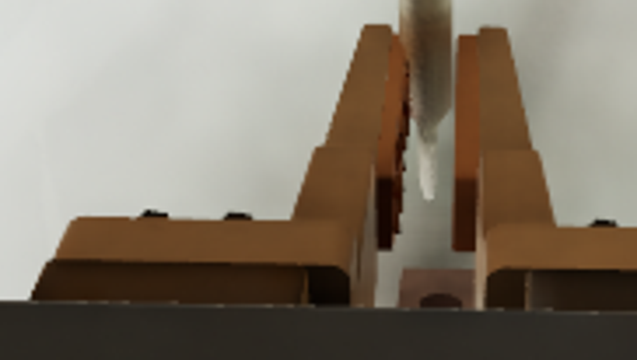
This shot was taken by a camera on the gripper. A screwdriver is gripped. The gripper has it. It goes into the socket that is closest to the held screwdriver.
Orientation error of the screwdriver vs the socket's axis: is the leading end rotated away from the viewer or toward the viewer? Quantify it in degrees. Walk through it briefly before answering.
If it were straight, the screwdriver would be seen about 49° from end-on
It's seen about 48° from end-on
Its back end leans 49 - 48 = 1° toward the viewer, so its leading end points away from the viewer
Final answer: 1° away

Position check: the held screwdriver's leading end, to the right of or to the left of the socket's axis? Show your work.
Leading end at (428, 199), socket at (441, 304)
Gap along the axis ≈ 23.8 mm
Pushed straight in, it lands at (430, 304)
Its miss has a component of 10.4 px to the left
Scale that way ≈ 5.81 px/mm
Offset = 10.4 / 5.81 = 1.8 mm
Final answer: Left

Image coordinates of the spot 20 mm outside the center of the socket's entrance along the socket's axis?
(440, 216)

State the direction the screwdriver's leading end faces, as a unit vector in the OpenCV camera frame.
[-0.02, 0.80, 0.60]

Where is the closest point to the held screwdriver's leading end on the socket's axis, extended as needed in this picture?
(439, 198)

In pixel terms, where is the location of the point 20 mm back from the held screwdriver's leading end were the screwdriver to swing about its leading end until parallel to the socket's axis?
(426, 97)

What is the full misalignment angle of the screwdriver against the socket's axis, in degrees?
2
